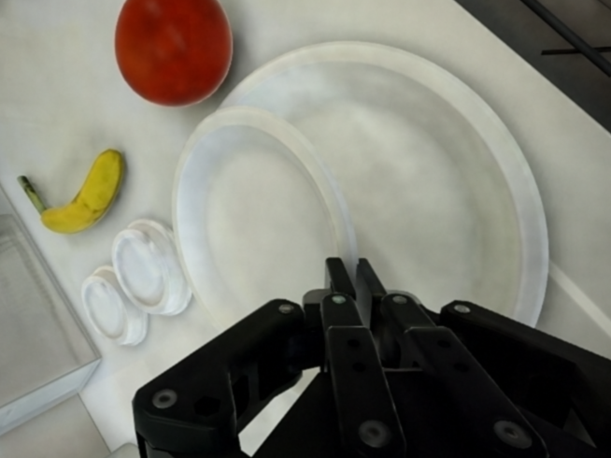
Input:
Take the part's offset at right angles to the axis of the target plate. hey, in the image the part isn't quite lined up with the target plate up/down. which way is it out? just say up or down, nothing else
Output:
up

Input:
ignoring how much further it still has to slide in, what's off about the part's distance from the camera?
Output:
it's too far

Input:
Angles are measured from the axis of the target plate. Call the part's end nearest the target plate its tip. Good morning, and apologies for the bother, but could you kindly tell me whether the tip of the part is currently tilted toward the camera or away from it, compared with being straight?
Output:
Toward

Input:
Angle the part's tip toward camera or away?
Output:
away

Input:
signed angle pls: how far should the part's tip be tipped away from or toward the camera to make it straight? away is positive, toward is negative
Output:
+9°
